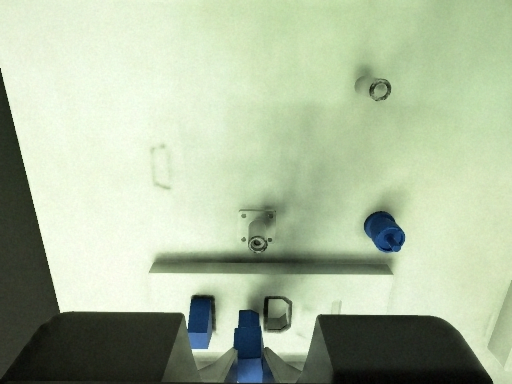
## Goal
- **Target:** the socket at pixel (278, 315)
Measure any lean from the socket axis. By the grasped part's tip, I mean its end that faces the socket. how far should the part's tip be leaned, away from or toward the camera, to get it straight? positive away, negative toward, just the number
+10°
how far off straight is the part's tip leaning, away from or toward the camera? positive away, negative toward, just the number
-10°
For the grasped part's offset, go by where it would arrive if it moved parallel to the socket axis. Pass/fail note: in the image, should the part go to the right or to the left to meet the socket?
To the right
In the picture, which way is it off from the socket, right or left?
left
